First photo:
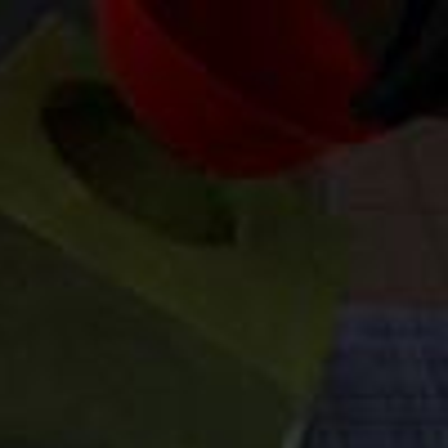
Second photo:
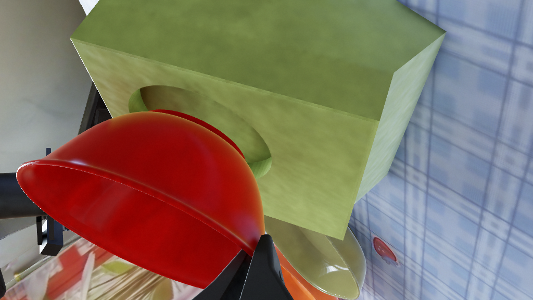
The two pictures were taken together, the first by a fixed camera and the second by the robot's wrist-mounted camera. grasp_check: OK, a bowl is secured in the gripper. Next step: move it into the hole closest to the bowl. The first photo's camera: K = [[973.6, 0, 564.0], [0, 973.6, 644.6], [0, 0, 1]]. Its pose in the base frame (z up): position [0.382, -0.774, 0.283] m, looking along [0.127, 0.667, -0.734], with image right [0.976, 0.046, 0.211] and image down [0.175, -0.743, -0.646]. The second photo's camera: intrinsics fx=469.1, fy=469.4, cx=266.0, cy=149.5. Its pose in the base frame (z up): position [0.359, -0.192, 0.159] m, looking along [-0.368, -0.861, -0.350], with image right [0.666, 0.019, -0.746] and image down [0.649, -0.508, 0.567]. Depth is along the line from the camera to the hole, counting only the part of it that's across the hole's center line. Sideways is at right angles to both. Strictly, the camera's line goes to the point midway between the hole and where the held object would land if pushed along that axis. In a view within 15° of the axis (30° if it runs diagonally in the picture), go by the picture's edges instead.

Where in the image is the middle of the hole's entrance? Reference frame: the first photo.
(151, 163)

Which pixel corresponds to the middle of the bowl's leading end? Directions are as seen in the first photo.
(192, 124)

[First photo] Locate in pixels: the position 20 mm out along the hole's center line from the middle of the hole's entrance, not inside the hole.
(173, 120)

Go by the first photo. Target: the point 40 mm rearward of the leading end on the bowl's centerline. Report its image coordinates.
(240, 36)

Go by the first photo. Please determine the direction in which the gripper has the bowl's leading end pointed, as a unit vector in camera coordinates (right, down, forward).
[-0.66, 0.49, 0.58]

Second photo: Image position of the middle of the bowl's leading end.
(192, 147)

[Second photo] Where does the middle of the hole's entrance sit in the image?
(199, 138)

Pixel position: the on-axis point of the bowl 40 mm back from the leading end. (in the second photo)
(153, 222)

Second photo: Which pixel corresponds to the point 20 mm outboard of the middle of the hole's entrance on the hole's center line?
(182, 170)

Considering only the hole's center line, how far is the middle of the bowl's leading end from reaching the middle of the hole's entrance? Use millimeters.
14.5 mm

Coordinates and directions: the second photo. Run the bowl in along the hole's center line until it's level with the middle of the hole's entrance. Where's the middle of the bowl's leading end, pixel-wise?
(204, 123)

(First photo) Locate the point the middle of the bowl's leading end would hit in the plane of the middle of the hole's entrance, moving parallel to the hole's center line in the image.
(177, 154)

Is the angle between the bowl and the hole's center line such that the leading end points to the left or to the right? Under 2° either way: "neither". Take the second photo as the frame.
neither

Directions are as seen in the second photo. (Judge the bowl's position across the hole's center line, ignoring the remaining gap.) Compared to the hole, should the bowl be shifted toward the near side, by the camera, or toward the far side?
Toward the far side, 17.1 mm.

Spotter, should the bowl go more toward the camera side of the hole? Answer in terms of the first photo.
Yes

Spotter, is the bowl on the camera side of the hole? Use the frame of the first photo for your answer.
No
